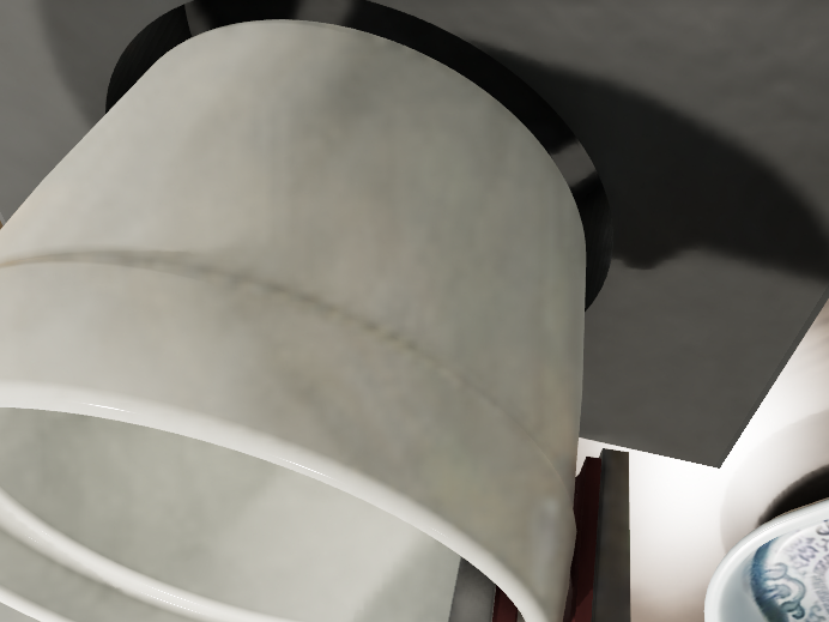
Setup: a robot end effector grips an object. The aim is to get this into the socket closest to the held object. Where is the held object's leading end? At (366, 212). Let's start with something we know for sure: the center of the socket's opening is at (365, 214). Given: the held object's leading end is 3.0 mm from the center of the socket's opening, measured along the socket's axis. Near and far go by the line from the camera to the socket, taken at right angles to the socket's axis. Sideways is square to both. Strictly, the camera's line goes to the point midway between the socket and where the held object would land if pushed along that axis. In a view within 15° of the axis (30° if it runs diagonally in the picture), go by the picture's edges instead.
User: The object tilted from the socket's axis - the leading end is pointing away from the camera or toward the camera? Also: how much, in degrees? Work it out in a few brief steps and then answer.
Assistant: If it were straight, the object would be seen about 50° from end-on
It's seen about 50° from end-on
Its rear end leans 50 - 50 = 0°
So: 0°
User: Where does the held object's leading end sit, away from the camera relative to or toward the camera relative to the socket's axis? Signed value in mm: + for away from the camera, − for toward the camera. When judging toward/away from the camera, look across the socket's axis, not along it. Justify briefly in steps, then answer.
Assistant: Leading end at (366, 212), socket at (365, 214)
Gap along the axis ≈ 3.0 mm
Pushed straight in, it lands at (370, 198)
Its miss has a component of 16.9 px toward the camera
Scale that way ≈ 4.06 px/mm
Offset = 16.9 / 4.06 = 4.2 mm
So: -4.2
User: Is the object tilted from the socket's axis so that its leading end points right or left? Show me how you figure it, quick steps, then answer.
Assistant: Leading end at (366, 212)
50 mm back along its center line: (260, 485)
If it were straight, that would be at (270, 490)
The difference has a component of 11.4 px left
At about 7.88 px/mm, that's 11.4 / 7.88 = 1.4 mm
Its rear end leans asin(1.4 / 50) = 2° that way, so its leading end points right
So: Right
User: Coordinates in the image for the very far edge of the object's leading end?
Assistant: (326, 328)
